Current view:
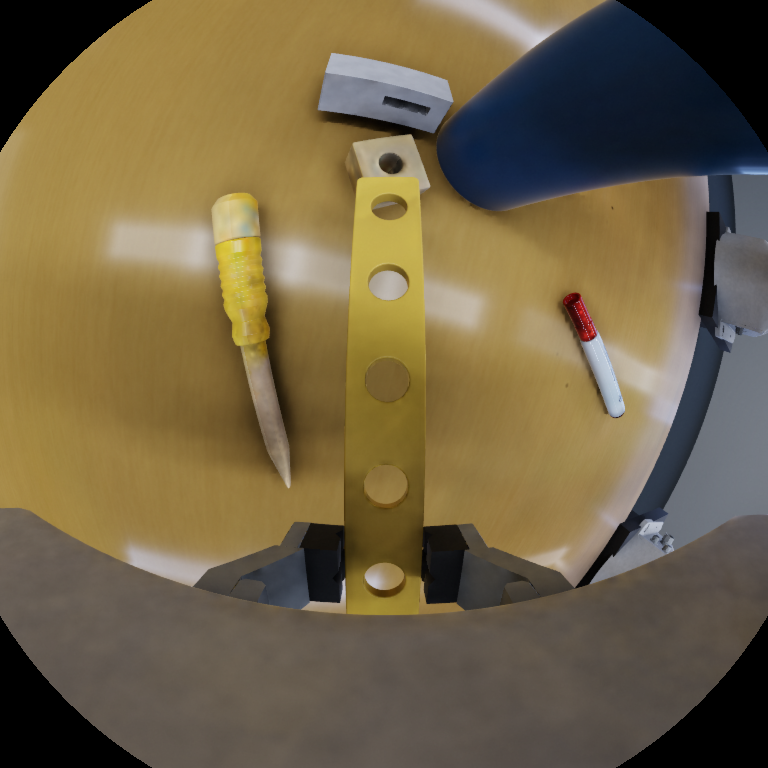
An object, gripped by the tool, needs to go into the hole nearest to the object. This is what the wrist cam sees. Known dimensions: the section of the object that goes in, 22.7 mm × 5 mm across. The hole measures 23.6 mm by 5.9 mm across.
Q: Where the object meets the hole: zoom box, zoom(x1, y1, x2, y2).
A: zoom(180, 0, 560, 380)
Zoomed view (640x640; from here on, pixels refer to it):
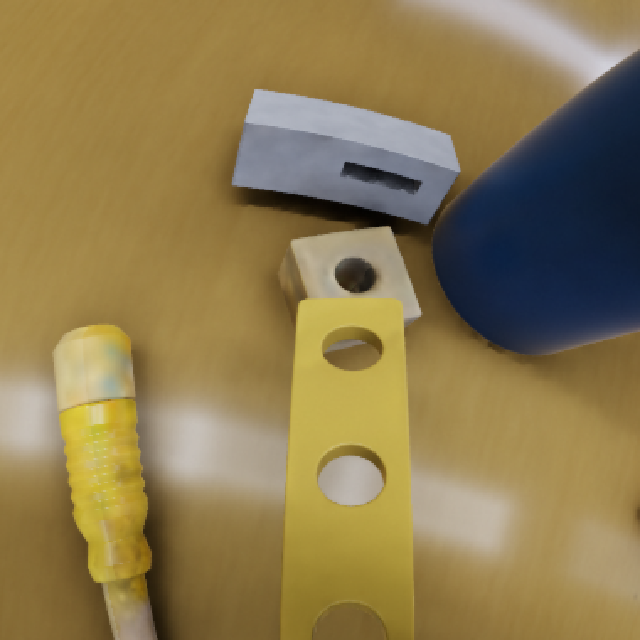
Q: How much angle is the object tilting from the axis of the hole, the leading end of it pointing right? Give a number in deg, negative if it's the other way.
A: 1
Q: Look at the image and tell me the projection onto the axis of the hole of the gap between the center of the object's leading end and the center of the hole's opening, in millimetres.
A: 61.1 mm
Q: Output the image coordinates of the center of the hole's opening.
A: (381, 178)
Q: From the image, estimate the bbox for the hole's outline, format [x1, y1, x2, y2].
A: [339, 161, 422, 195]
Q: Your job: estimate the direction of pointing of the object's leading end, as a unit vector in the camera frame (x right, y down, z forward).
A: [0.02, -0.99, 0.12]
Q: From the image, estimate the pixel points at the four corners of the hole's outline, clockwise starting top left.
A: (345, 161), (422, 181), (415, 195), (339, 175)
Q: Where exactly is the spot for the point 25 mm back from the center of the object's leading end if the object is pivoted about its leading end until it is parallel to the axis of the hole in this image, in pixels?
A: (351, 390)
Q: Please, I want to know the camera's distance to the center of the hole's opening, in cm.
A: 17.4 cm
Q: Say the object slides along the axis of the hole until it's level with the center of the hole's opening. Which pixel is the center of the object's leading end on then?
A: (350, 168)
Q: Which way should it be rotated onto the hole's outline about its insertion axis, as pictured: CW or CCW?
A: CW
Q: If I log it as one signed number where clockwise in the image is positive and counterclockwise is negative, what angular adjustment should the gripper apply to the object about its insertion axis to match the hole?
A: 16°
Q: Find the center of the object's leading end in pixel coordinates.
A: (351, 303)
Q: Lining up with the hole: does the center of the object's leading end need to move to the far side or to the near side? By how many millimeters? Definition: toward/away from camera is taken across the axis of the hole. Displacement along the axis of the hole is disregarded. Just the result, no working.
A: far side, 4.2 mm
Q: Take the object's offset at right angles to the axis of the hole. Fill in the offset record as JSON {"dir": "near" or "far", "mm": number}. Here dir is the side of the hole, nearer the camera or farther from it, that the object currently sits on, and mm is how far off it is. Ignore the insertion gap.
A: {"dir": "near", "mm": 4.2}
